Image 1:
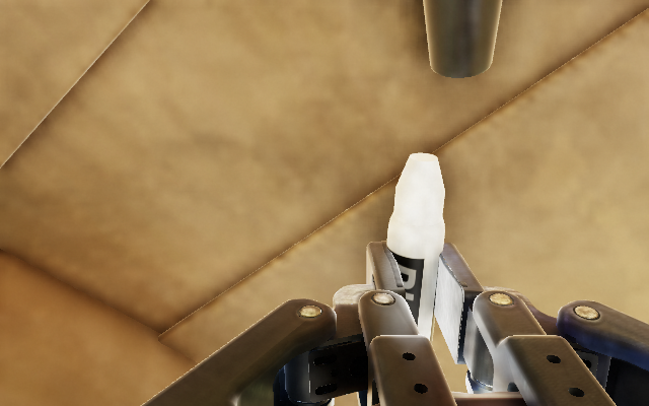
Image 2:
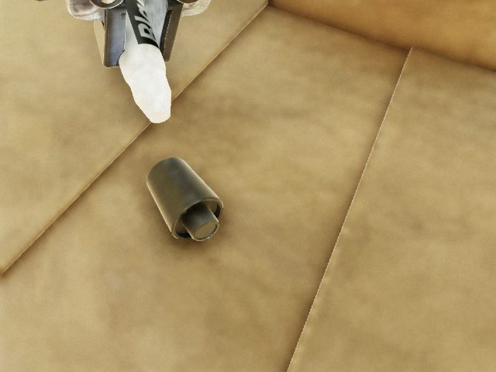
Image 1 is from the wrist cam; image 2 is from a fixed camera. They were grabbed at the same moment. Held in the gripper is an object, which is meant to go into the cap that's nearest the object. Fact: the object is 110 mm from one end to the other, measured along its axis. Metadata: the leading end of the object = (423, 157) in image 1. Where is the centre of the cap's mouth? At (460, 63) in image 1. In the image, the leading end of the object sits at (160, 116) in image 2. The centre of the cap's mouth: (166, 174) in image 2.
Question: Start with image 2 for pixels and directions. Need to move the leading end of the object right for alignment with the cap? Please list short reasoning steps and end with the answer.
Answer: Leading end at (160, 116), cap at (166, 174)
Gap along the axis ≈ 26.1 mm
Pushed straight in, it lands at (193, 160)
Its miss has a component of 30.1 px right
Scale that way ≈ 2.88 px/mm
Offset = 30.1 / 2.88 = 10.5 mm
=> no
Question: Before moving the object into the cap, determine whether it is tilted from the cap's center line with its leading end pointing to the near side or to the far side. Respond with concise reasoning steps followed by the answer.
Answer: Leading end at (160, 116)
50 mm back along its center line: (126, 19)
If it were straight, that would be at (108, 49)
The difference has a component of 18.1 px to the near side
At about 2.05 px/mm, that's 18.1 / 2.05 = 8.8 mm
Its rear end leans asin(8.8 / 50) = 10° that way, so its leading end points to the far side
=> far side
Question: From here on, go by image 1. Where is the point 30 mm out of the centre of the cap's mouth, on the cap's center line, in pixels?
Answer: (458, 158)
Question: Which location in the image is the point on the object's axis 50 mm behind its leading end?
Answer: (409, 303)
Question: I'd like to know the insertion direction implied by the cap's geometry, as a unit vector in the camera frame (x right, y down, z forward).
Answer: [-0.14, -0.76, -0.63]
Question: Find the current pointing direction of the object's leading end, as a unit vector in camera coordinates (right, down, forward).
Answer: [0.02, -0.92, -0.40]
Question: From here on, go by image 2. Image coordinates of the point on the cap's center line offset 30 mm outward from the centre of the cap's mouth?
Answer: (130, 122)
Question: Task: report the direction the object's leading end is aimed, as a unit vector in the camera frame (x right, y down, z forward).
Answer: [0.34, 0.87, -0.36]
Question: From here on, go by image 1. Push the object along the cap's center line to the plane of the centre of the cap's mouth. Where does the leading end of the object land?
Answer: (421, 73)
